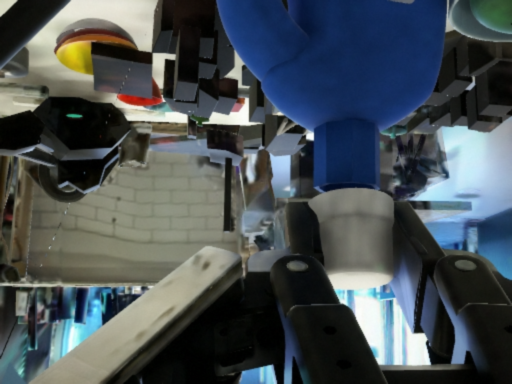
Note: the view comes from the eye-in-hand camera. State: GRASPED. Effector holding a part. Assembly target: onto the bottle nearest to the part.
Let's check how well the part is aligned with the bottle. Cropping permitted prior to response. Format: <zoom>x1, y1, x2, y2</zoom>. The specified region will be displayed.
<zoom>270, 150, 440, 320</zoom>
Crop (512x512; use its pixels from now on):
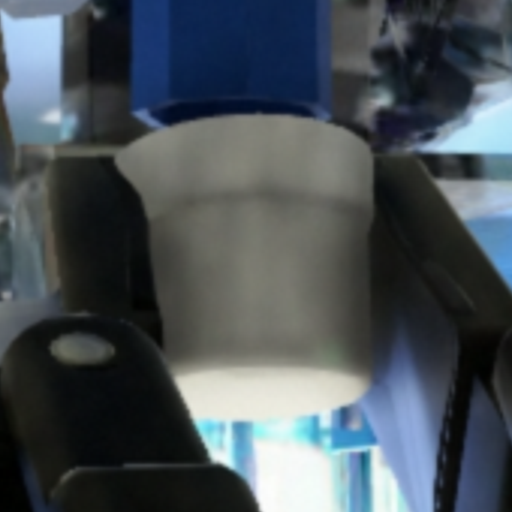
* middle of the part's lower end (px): (239, 165)
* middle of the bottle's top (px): (231, 115)
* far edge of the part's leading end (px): (241, 211)
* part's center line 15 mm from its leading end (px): (249, 312)
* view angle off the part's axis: 68°
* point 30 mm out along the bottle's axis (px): (233, 416)
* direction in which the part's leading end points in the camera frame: [0.01, -0.91, 0.40]
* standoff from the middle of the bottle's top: 5.9 mm
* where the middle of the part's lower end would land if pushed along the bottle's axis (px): (239, 106)
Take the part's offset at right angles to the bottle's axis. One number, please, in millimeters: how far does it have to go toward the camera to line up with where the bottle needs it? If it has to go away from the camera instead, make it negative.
-4.7 mm
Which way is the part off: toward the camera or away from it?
Toward the camera, 4.7 mm.
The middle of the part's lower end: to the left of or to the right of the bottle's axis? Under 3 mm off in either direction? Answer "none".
none
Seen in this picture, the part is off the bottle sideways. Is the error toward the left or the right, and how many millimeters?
Toward the right, 0.7 mm
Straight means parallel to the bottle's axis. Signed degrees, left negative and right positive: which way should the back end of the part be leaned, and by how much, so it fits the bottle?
-3°
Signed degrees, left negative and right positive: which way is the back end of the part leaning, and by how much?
+3°
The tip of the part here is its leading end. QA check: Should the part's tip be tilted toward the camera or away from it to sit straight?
The tip should be tilted 13° toward the camera.
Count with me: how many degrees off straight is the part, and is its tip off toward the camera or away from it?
13 degrees, away from the camera.
